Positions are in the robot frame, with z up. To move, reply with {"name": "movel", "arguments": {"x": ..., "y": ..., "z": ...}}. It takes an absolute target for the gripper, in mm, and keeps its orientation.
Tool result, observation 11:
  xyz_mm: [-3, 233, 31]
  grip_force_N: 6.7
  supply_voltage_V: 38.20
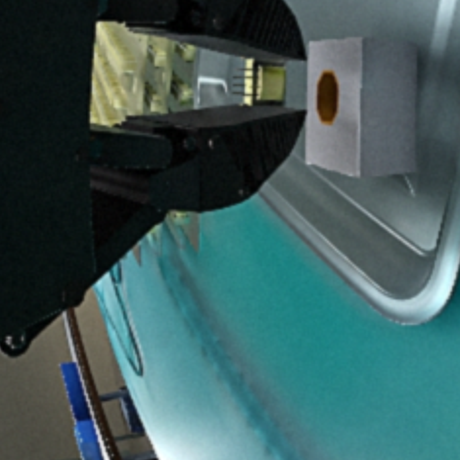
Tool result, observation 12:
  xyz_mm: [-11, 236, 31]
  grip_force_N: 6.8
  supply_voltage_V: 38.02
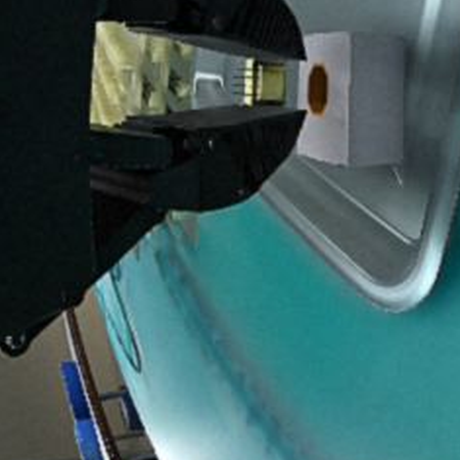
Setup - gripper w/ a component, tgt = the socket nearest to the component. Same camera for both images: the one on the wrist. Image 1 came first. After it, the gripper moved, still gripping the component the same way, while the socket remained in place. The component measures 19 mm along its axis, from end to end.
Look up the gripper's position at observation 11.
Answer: [-3, 233, 31]
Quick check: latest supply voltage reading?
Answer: 38.02 V
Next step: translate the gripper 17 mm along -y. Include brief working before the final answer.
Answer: Now at [-11, 236, 31]
Move by [0, -17, 0]
x: -11 + 0 = -11
y: 236 - 17 = 219
z: 31 + 0 = 31
So: {"name": "movel", "arguments": {"x": -11, "y": 219, "z": 31}}
